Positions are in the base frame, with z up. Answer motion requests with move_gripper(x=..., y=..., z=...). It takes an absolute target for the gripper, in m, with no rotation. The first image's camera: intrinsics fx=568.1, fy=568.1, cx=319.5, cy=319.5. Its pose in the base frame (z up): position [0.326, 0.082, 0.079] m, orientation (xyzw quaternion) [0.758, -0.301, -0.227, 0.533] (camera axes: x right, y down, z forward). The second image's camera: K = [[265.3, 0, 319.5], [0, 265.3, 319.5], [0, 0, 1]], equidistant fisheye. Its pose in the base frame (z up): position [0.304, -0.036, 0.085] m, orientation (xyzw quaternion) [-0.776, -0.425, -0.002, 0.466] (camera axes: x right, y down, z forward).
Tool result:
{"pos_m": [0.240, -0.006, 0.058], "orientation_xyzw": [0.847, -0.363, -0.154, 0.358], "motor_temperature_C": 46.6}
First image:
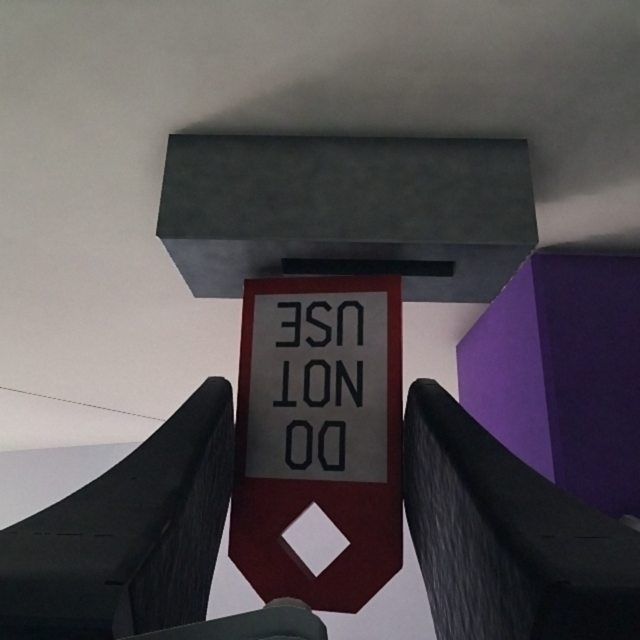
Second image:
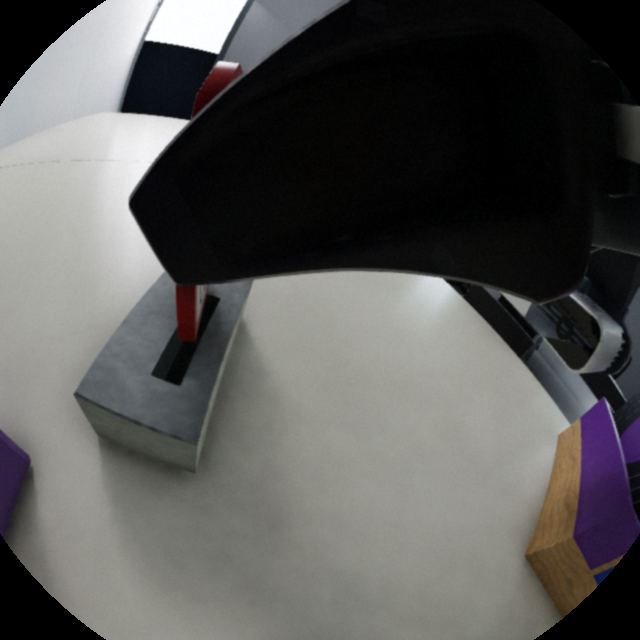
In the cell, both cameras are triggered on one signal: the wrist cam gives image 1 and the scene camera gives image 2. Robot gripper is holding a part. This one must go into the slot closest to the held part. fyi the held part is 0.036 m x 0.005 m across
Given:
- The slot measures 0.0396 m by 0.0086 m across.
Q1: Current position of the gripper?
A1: [0.240, -0.006, 0.058]
